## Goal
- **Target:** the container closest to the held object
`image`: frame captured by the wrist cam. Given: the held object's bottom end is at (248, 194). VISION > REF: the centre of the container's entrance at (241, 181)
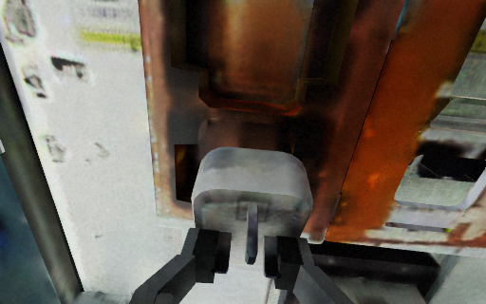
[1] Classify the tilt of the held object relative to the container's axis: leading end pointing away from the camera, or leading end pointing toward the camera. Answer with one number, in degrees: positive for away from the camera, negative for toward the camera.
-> -15

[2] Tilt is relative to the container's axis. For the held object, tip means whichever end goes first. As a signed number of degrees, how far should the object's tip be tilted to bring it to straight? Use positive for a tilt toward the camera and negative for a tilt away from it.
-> -15°

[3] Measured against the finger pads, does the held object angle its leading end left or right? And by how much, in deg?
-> 0 degrees
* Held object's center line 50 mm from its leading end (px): (244, 282)
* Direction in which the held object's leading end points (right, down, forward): [0.05, -0.64, 0.76]
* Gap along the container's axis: 15.4 mm
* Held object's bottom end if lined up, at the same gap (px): (239, 194)
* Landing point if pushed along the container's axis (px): (249, 181)
